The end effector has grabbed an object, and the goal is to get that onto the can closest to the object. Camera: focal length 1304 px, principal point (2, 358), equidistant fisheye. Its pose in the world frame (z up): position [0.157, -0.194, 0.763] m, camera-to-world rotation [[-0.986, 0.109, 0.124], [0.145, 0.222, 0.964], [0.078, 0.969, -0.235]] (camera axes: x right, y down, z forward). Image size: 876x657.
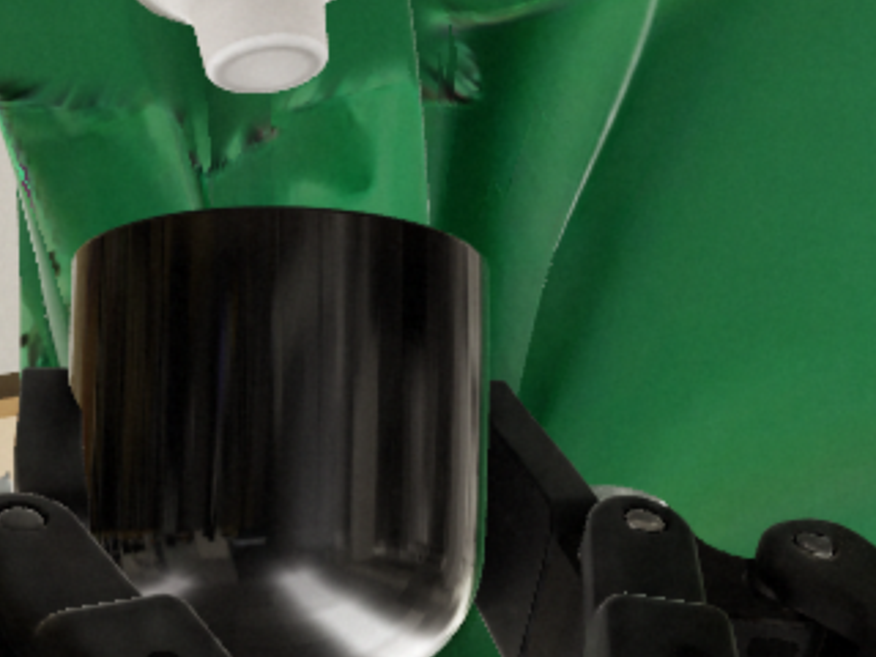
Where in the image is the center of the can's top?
(268, 70)

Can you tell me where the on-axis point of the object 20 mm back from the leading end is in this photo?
(277, 427)

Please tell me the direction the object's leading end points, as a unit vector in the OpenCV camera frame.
[0.07, -0.98, 0.20]

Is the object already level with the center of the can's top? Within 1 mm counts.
No

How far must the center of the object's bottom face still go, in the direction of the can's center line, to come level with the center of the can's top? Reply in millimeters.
23.2 mm

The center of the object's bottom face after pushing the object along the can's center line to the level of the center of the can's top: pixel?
(255, 107)

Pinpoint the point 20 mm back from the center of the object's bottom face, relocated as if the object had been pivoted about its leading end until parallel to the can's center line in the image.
(300, 425)

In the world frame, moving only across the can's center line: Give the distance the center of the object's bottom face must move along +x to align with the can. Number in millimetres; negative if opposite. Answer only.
-1.2

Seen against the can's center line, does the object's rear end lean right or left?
Left

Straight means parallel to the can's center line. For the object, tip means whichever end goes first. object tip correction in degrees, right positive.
-8

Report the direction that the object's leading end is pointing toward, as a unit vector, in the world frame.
[-0.15, -0.01, -0.99]

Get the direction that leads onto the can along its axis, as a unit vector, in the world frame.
[0.00, 0.00, -1.00]

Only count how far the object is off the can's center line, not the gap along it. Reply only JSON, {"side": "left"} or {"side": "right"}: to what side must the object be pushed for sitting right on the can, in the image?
{"side": "right"}

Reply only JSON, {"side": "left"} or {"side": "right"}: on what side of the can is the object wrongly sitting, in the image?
{"side": "left"}

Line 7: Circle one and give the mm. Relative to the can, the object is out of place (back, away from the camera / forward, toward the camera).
Back, away from the camera, 11.0 mm
